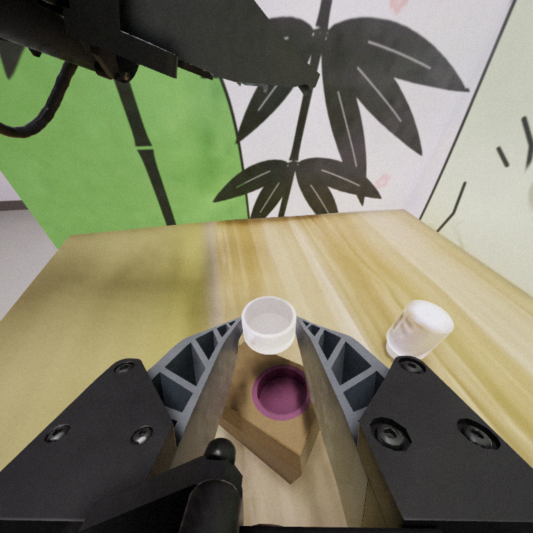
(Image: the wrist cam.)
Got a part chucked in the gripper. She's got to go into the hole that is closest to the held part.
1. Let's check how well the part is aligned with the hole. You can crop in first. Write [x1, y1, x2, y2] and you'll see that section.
[190, 270, 390, 470]
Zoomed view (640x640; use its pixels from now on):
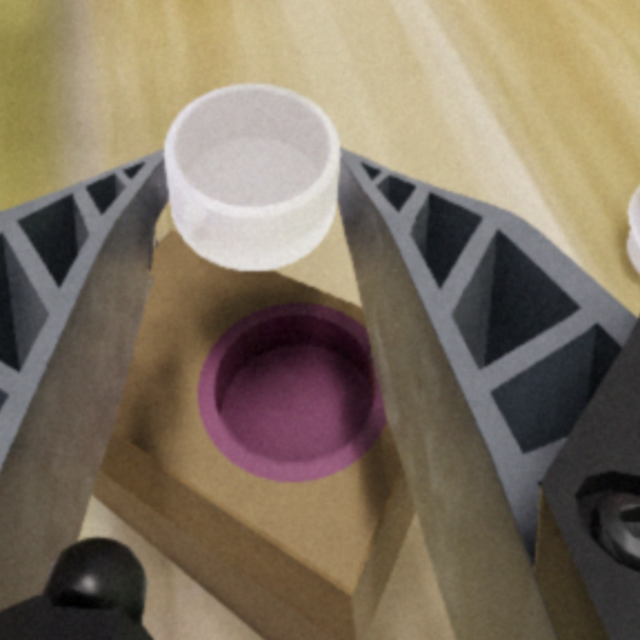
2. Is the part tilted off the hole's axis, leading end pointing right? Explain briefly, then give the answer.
Leading end at (253, 199)
10 mm back along its center line: (252, 159)
If it were straight, that would be at (245, 150)
The difference has a component of 5.2 px right
At about 6.21 px/mm, that's 5.2 / 6.21 = 0.8 mm
Its rear end leans asin(0.8 / 10) = 5° that way, so its leading end points left
=> no
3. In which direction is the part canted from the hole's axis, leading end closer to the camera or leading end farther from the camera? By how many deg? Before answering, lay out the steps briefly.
If it were straight, the part would be seen about 51° from end-on
It's seen about 38° from end-on
Its rear end leans 51 - 38 = 13° closer to the camera, so its leading end points farther from the camera
=> 13° farther
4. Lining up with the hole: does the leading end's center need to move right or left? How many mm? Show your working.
Leading end at (253, 199), hole at (293, 380)
Gap along the axis ≈ 39.2 mm
Pushed straight in, it lands at (277, 364)
Its miss has a component of 13.4 px left
Scale that way ≈ 5.34 px/mm
Offset = 13.4 / 5.34 = 2.5 mm
=> 2.5 mm right
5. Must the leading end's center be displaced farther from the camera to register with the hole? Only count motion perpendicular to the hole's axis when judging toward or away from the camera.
no
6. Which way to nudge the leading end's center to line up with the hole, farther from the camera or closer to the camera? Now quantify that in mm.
3.8 mm closer
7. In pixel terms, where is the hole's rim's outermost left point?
(214, 393)
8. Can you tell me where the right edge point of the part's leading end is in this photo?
(333, 191)
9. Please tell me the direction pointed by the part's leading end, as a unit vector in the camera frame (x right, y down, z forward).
[0.02, 0.81, 0.58]
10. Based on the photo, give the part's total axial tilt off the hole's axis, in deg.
14
